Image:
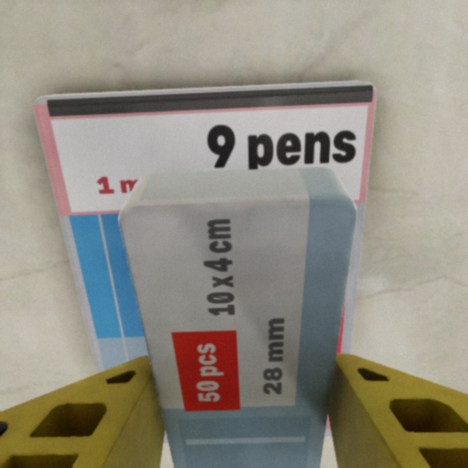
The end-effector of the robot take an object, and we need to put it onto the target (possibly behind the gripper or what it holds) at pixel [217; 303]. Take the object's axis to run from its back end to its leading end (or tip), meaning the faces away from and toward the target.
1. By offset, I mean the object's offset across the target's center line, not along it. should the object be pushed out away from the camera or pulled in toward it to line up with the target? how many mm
pushed out away from the camera, 9 mm

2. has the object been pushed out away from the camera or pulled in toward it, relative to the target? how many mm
pulled in toward the camera, 9 mm

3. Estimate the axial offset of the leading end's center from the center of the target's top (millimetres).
36

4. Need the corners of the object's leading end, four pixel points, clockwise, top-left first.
x=132, y=171, x=340, y=163, x=306, y=462, x=187, y=464

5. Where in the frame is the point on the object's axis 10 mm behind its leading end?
x=244, y=390

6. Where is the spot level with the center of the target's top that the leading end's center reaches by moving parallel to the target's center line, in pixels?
x=239, y=282

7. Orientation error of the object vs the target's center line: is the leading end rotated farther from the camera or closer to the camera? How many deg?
8 degrees closer

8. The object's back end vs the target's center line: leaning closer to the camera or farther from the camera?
farther

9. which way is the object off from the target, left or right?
right

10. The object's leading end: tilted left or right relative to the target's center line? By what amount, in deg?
0 degrees

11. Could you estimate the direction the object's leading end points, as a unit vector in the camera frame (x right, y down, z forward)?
[0.00, -0.52, 0.86]

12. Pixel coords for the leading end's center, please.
x=243, y=356
